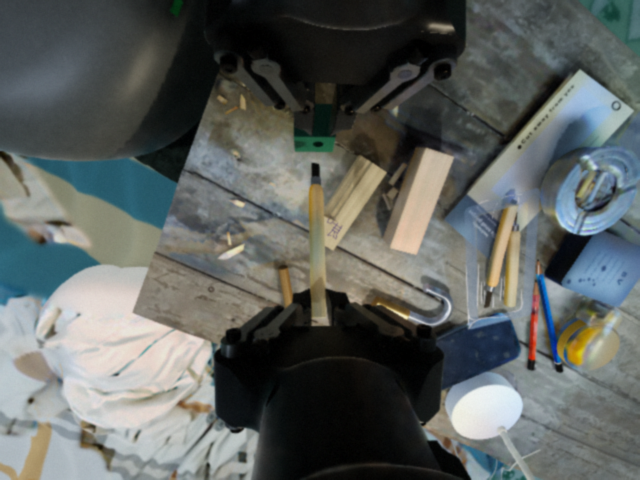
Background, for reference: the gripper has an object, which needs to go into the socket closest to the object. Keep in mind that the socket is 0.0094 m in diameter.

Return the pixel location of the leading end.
(315, 163)
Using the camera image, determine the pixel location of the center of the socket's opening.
(318, 144)
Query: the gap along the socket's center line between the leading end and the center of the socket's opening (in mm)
18 mm
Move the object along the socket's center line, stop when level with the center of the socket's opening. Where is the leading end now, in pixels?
(315, 142)
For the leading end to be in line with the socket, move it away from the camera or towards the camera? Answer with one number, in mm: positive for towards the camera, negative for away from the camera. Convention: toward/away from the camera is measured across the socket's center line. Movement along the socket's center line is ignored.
-2
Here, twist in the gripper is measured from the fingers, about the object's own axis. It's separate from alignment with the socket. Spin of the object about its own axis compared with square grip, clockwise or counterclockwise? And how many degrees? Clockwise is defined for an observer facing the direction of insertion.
Hard to tell from this view: probably between 60.0° clockwise and 14.0° clockwise. I'd look again from closer, or from another side.
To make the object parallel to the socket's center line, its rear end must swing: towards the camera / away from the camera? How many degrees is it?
Away, 0.1°
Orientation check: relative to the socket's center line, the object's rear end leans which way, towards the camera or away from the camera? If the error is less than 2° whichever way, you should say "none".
none
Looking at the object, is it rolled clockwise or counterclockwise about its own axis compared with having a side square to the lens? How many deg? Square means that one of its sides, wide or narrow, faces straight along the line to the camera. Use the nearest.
Can't tell exactly from this view: probably between 58.0° clockwise and 12.0° clockwise. I'd look again from closer, or from another side.
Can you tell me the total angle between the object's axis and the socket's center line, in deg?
0.4°
